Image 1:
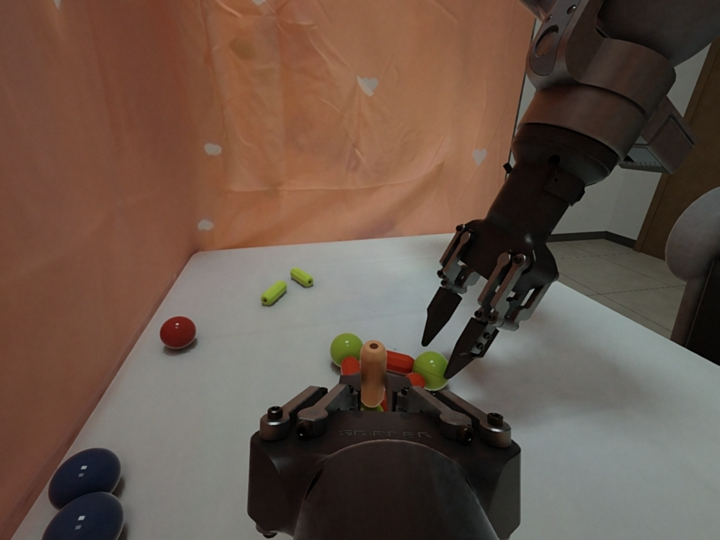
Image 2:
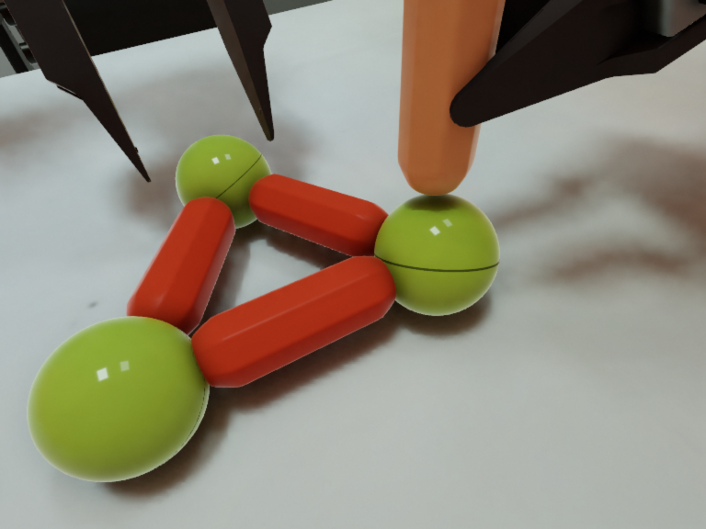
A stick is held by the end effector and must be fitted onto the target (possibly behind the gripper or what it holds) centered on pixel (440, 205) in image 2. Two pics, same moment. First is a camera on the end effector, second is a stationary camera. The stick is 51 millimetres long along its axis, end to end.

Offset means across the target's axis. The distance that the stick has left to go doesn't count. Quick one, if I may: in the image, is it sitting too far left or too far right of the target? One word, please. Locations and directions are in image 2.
left
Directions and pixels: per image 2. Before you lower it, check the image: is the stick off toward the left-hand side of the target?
Yes
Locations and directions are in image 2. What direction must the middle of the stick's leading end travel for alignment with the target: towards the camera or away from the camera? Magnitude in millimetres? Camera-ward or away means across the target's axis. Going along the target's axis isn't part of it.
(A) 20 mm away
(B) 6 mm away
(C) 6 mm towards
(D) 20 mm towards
C
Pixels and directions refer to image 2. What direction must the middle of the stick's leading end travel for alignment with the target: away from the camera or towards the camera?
towards
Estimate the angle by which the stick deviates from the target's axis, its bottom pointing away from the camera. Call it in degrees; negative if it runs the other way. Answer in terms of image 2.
-2
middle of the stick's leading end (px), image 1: [371, 400]
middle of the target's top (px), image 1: [362, 402]
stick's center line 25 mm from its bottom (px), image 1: [372, 375]
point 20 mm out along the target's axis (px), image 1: [362, 381]
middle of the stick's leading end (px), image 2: [432, 182]
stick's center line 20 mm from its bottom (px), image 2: [441, 105]
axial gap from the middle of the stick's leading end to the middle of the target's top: 3 mm
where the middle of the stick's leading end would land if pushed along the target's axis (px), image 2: [432, 191]
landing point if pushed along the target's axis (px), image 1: [371, 403]
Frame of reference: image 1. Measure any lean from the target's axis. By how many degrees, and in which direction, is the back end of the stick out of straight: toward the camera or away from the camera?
2°, toward the camera
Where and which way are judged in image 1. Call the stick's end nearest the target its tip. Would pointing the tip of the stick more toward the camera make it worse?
No
